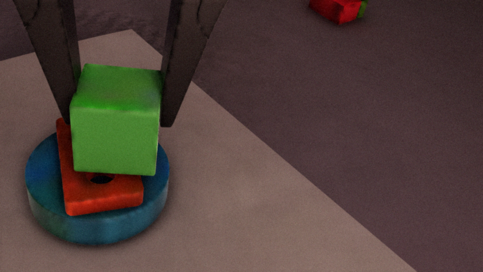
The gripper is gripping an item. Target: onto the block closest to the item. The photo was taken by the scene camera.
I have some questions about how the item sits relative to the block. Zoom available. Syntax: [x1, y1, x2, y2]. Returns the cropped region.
[0, 0, 260, 260]
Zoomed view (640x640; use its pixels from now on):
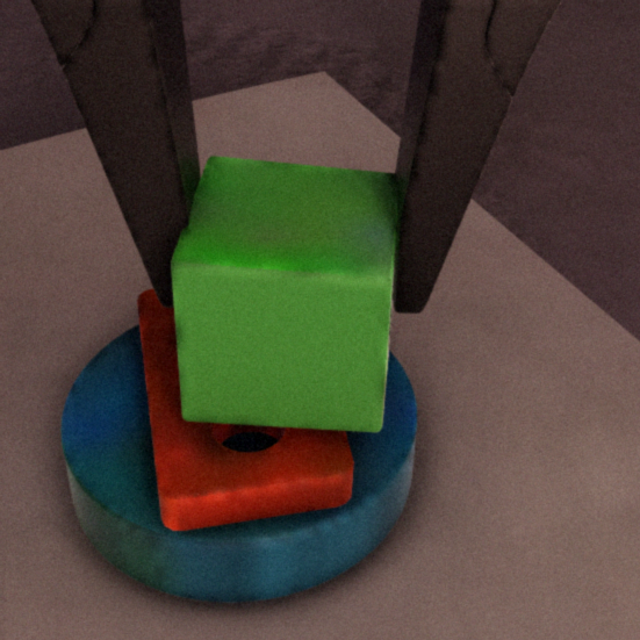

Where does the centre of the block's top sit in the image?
[240, 374]

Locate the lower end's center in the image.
[294, 367]

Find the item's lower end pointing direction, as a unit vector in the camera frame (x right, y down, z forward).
[-0.16, 0.79, 0.60]

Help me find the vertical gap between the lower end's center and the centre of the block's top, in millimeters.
1.3 mm

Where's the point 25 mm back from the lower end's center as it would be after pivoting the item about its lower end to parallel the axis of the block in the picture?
[293, 233]

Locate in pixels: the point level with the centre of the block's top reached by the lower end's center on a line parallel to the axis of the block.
[294, 373]

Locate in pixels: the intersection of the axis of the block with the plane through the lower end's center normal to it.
[239, 368]

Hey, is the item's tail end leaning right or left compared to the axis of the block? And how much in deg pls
Right, 1 degree

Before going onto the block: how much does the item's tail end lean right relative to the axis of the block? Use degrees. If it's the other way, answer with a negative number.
1

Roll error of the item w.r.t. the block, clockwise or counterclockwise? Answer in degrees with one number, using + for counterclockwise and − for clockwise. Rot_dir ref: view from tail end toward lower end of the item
-16

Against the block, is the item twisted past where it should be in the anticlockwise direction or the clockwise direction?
clockwise

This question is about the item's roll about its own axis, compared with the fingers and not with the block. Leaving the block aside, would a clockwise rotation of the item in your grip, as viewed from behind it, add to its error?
Yes

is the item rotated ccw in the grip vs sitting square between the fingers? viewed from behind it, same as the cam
no

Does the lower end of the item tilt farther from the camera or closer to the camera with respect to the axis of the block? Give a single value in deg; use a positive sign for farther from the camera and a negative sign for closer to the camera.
-4

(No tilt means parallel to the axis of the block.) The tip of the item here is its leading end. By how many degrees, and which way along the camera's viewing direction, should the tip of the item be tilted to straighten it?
4° away from the camera

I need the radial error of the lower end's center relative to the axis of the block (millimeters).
7.7 mm
